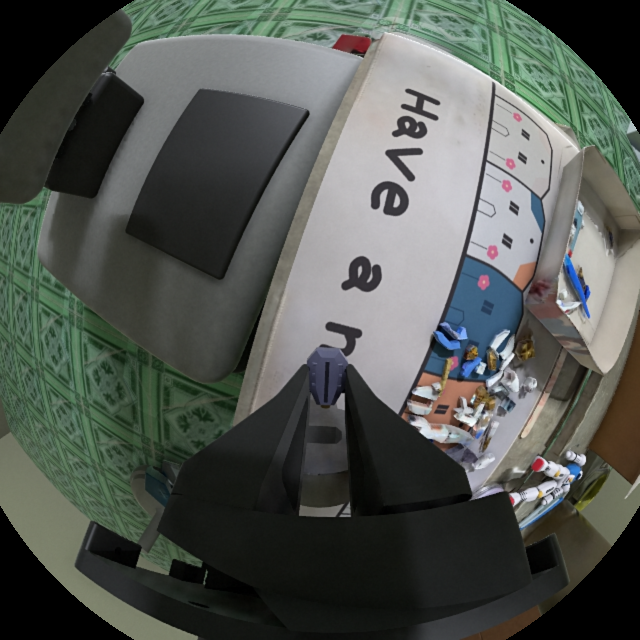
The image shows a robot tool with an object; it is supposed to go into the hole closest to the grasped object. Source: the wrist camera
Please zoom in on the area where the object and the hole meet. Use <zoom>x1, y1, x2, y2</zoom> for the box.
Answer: <zoom>250, 300, 410, 460</zoom>
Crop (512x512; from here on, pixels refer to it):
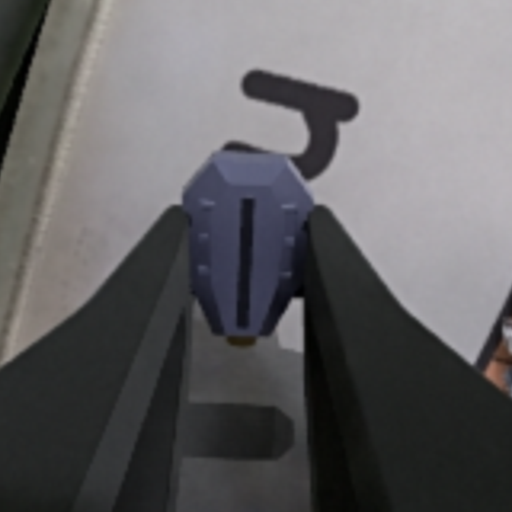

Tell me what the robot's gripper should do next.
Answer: Move the object 1.9 mm left and 2.7 mm away from the camera. Then push it straight in.

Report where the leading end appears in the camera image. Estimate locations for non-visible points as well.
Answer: (241, 338)

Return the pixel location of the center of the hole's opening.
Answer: (224, 429)

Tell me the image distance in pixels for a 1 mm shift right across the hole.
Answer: 6.2

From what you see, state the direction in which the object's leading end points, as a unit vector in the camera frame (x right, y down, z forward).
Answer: [-0.03, 0.97, 0.22]

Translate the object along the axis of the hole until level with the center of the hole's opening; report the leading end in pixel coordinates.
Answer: (236, 440)
